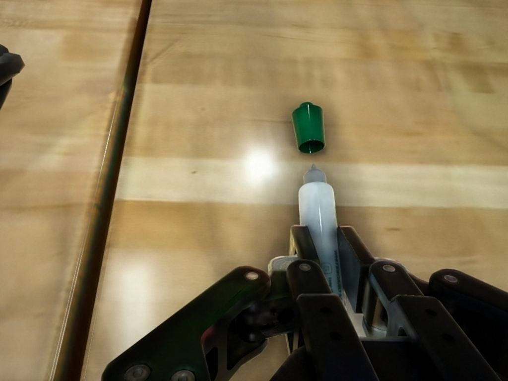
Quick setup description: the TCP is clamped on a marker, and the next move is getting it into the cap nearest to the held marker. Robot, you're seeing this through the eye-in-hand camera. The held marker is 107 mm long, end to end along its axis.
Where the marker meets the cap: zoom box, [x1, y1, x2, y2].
[240, 110, 400, 270]
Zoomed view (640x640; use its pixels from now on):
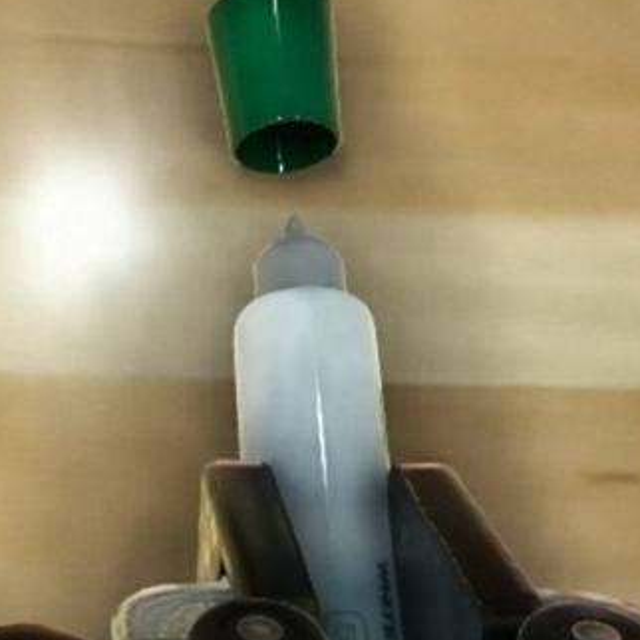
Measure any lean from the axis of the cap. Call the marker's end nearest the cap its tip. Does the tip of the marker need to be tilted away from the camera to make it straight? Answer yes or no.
no
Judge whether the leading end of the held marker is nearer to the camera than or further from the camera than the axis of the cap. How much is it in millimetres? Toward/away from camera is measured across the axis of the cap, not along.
nearer, 2.2 mm
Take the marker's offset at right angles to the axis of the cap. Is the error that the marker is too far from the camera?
No
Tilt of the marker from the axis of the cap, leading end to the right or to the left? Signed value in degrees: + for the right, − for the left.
+2
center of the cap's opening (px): (285, 147)
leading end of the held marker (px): (294, 217)
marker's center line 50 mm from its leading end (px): (323, 580)
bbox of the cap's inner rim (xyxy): [236, 120, 335, 171]
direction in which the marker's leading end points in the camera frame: [0.01, -0.88, 0.48]
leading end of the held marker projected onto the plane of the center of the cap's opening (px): (284, 139)
